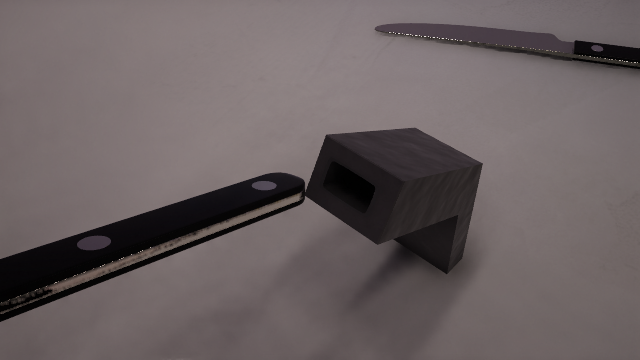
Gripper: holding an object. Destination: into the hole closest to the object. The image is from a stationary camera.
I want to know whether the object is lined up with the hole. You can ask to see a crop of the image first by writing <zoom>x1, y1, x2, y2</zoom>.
<zoom>180, 30, 500, 350</zoom>
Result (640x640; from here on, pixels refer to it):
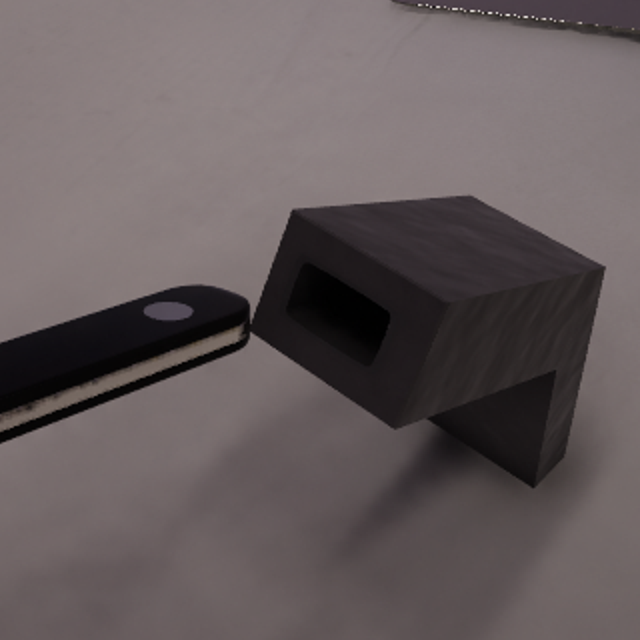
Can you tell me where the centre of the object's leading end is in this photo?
[235, 308]
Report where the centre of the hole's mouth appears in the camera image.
[336, 313]
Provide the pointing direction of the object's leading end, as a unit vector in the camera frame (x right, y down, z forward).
[0.67, -0.24, 0.71]
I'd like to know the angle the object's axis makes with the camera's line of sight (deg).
47.2 deg
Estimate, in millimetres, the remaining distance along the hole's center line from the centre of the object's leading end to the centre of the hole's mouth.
16.1 mm
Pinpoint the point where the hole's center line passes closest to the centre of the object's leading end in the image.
[268, 328]
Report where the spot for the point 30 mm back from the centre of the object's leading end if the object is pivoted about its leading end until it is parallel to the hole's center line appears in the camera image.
[71, 337]
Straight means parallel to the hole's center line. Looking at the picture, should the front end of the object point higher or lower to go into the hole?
lower
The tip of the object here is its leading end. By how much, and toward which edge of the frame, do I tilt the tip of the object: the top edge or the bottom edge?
6.7° toward the bottom edge
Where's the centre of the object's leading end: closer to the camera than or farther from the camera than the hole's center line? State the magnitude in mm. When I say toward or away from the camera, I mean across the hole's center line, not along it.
Farther, 5.0 mm
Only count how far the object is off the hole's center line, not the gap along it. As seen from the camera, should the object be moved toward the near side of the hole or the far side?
near
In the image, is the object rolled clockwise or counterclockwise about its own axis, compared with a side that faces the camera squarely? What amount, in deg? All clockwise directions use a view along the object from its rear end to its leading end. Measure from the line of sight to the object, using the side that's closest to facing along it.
Clockwise, 30.1 deg
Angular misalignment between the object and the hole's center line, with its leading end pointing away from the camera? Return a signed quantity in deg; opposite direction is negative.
-7.2
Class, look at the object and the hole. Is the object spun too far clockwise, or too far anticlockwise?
anticlockwise
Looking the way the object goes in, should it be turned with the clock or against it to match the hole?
With it
